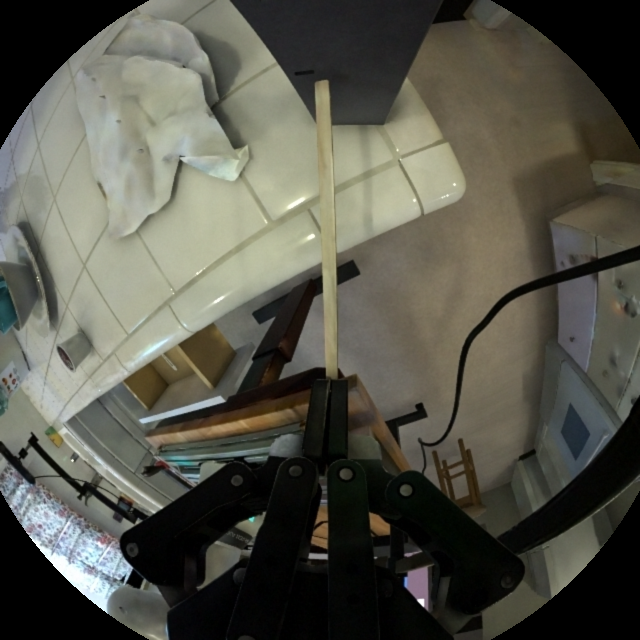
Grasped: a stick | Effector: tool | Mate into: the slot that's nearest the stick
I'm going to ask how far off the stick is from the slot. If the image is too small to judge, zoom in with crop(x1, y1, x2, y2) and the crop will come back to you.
crop(260, 60, 370, 170)
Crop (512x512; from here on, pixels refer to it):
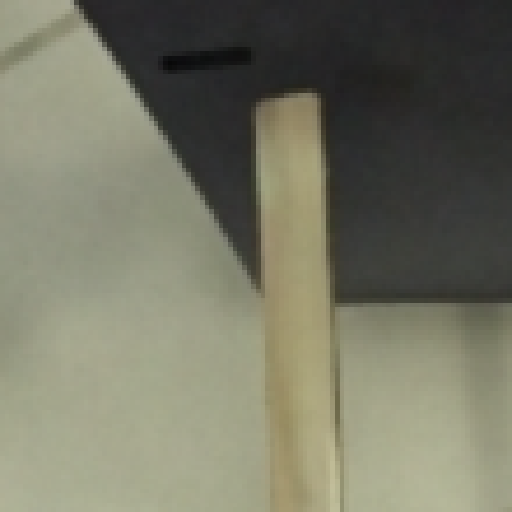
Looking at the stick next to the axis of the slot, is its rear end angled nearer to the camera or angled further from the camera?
nearer
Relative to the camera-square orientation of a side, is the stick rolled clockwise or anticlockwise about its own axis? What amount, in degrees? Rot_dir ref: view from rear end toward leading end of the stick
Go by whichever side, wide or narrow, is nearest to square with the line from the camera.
Can't tell exactly from this view: probably between 2 deg anticlockwise and 33 deg anticlockwise. I'd look again from closer, or from another side.
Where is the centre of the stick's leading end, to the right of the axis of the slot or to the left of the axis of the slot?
right
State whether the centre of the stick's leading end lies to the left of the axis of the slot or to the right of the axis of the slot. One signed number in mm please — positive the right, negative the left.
+6
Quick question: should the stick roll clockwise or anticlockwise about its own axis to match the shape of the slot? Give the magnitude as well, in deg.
Unclear from this view: somewhere between 27 deg clockwise and 4 deg anticlockwise. A closer look or another angle would help.
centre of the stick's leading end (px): (288, 99)
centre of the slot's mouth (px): (207, 59)
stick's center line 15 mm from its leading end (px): (296, 260)
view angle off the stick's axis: 60 deg
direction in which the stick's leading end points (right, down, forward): [-0.04, -0.91, -0.42]
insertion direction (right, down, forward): [-0.05, -0.88, -0.48]
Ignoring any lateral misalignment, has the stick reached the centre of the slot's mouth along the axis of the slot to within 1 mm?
no
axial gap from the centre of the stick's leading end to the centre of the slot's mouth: 4 mm
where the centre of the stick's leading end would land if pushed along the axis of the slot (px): (285, 60)
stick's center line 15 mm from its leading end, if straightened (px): (299, 265)
